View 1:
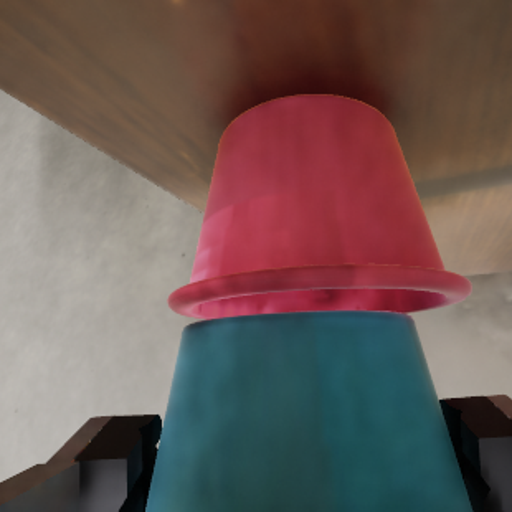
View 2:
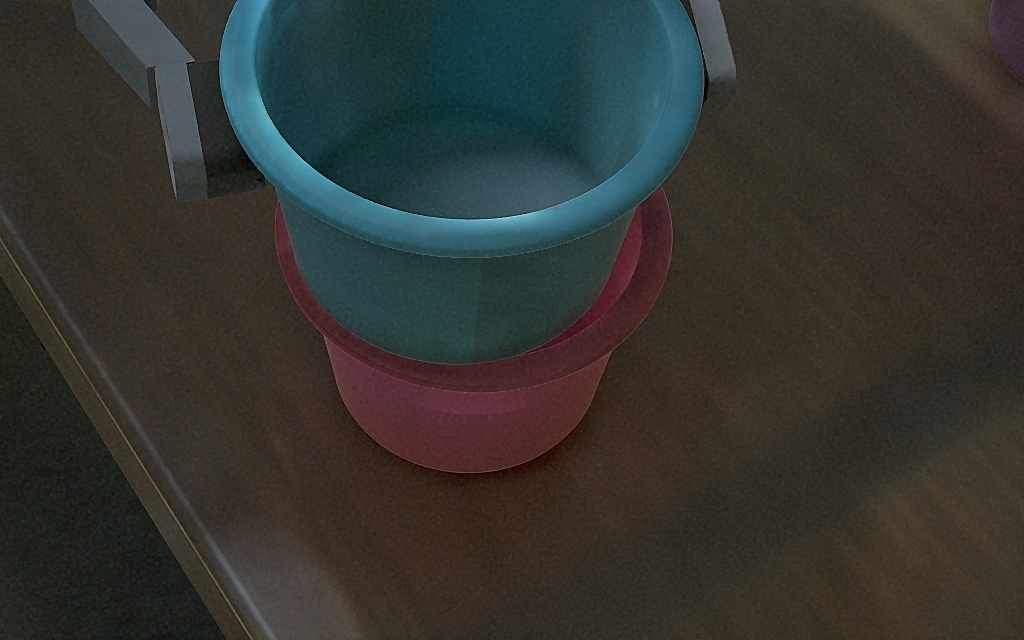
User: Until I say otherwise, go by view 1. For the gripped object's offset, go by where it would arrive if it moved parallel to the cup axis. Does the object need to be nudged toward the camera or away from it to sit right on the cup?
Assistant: Toward it
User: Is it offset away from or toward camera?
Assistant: Away
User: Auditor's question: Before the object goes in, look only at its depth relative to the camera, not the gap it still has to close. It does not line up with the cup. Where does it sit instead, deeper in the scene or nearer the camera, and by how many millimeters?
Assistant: Deeper in the scene, 4.1 mm
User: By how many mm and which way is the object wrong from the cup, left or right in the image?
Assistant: 4.9 mm left
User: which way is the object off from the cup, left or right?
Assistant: left
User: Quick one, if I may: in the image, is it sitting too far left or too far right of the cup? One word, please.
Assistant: left
